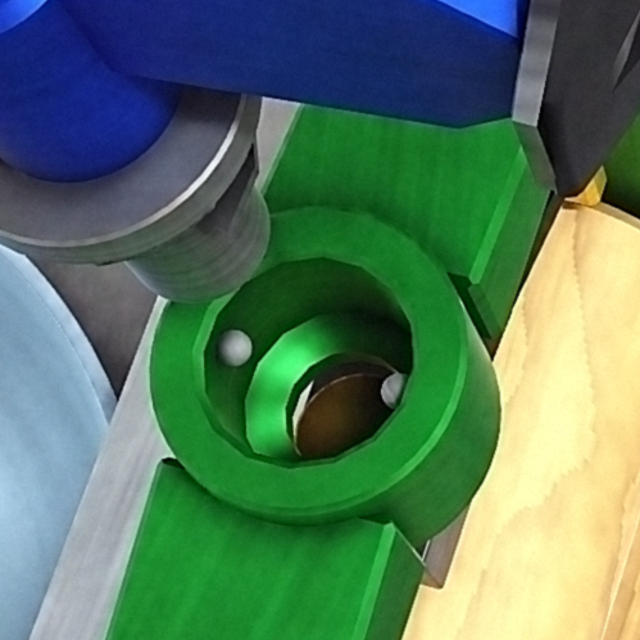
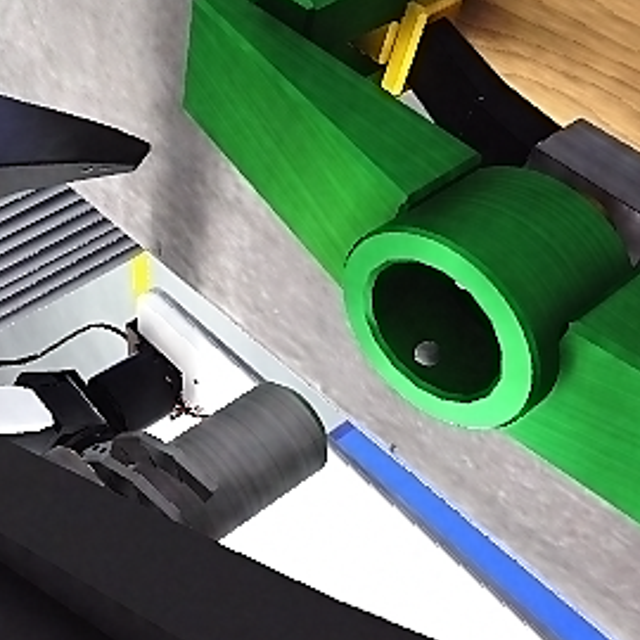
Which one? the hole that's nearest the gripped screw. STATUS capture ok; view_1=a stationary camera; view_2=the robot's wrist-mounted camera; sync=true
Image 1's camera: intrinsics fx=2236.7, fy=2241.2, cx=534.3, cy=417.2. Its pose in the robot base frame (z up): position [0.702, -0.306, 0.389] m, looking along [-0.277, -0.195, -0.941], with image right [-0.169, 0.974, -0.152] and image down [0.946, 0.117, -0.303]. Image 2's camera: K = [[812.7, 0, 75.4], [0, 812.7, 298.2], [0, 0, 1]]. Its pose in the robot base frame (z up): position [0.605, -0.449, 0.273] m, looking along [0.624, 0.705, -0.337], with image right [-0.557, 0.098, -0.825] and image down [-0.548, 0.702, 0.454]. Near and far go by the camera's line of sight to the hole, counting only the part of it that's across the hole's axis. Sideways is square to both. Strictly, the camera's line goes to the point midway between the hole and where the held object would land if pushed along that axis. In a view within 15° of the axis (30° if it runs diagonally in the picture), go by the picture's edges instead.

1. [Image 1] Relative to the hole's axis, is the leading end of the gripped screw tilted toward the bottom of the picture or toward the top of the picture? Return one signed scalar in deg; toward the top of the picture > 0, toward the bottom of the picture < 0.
1
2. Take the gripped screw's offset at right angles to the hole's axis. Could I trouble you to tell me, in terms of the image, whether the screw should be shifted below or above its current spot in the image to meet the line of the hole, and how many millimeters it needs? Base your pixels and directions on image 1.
Below, 1.6 mm
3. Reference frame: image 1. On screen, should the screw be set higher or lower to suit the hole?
lower
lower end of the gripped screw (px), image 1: (203, 240)
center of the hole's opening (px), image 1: (306, 356)
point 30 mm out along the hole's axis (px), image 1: (211, 230)
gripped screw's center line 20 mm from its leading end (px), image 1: (126, 141)
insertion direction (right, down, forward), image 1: [0.15, 0.30, 0.94]
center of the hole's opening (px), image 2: (427, 331)
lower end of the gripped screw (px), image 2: (299, 419)
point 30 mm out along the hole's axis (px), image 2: (255, 449)
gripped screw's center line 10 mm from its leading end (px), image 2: (233, 463)
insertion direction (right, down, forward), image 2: [0.82, -0.45, 0.34]
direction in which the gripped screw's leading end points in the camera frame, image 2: [0.83, -0.45, 0.32]
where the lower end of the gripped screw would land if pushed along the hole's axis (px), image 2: (439, 323)
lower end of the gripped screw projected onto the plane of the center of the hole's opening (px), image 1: (281, 340)
